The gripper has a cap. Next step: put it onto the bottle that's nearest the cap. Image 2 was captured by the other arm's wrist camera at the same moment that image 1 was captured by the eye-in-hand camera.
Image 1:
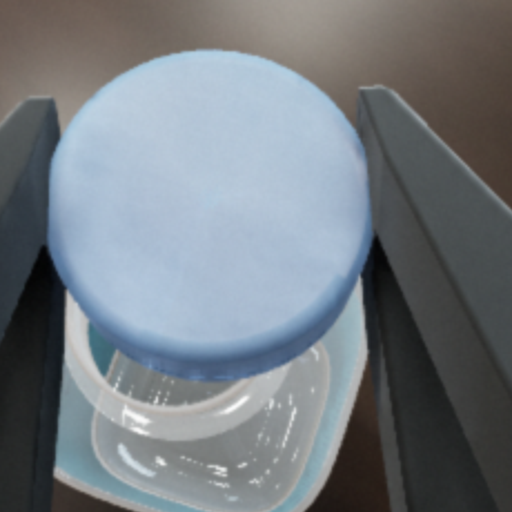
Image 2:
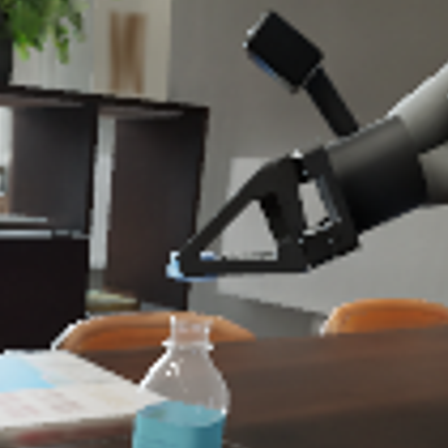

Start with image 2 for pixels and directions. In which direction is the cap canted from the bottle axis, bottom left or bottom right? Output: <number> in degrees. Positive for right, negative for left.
0
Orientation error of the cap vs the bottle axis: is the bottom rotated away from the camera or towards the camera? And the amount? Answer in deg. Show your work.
If it were straight, the cap would be seen about 84° from end-on
It's seen about 85° from end-on
Its top leans 85 - 84 = 1° away from the camera, so its bottom points towards the camera
=> Towards, 1°
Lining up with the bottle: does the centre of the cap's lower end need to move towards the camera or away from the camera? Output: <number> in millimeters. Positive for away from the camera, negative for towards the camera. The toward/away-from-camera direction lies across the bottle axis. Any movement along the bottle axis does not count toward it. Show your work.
Bottom at [192, 277], bottle at [190, 320]
Gap along the axis ≈ 27.1 mm
Pushed straight on, it lands at [187, 318]
Its miss has a component of 1.5 px away from the camera
Scale that way ≈ 0.24 px/mm
Offset = 1.5 / 0.24 = 6.2 mm
=> -6.2
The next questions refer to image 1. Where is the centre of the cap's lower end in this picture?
[212, 237]
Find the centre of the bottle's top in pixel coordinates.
[170, 306]
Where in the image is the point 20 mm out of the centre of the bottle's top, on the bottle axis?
[157, 275]
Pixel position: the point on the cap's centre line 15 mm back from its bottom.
[208, 199]
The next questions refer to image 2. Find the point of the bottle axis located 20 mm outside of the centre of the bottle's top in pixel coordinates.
[194, 289]
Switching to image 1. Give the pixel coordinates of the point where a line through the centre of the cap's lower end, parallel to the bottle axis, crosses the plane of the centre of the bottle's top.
[220, 285]
